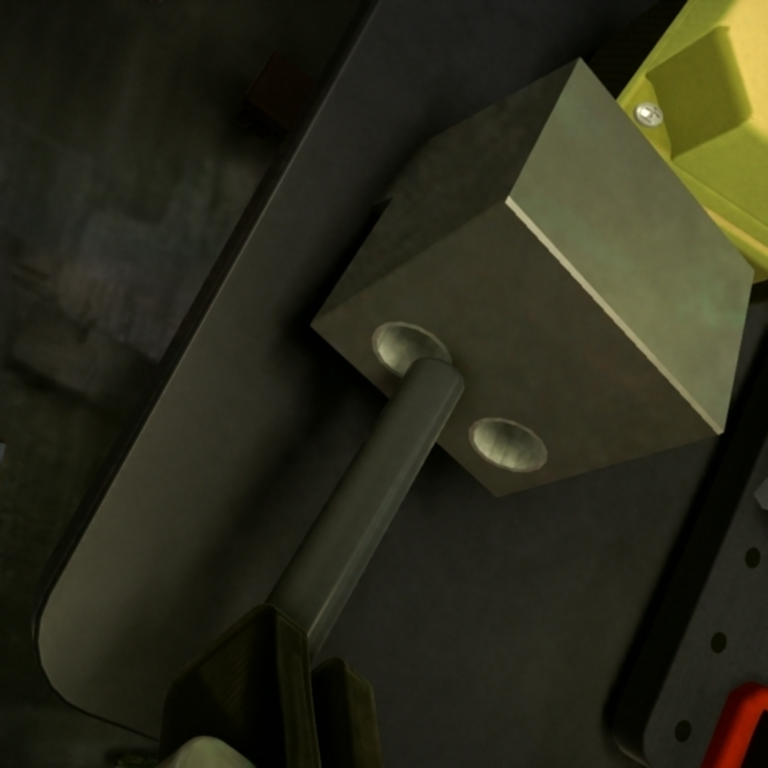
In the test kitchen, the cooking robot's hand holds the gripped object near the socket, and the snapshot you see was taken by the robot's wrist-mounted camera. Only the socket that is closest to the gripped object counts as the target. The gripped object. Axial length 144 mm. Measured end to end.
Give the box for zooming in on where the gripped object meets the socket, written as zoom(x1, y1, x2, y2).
zoom(300, 250, 570, 520)
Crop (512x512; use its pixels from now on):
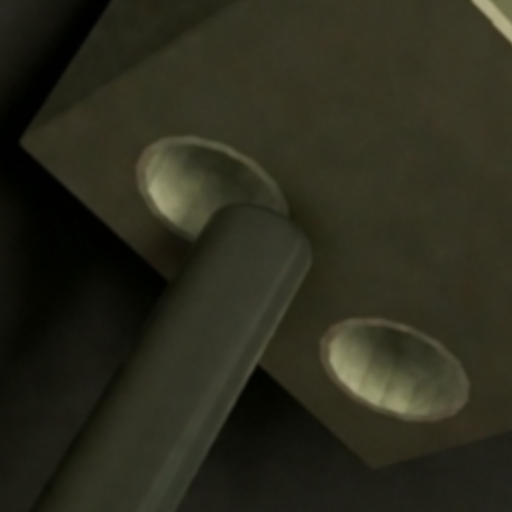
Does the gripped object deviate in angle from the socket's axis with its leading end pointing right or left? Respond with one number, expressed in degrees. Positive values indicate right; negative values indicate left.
3
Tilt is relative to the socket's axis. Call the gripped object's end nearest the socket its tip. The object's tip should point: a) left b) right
a
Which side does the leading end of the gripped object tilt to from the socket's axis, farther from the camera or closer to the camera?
Closer
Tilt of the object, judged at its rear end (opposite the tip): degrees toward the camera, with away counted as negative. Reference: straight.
-5°
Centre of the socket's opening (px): (211, 197)
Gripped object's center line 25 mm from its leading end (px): (156, 424)
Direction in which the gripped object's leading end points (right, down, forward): [0.45, -0.72, 0.53]
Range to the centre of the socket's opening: 16.2 cm
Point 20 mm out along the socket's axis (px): (134, 343)
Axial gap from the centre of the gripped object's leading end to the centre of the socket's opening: 0.7 mm
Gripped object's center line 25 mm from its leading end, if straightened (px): (174, 421)
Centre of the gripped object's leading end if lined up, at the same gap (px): (209, 202)
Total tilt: 6 deg
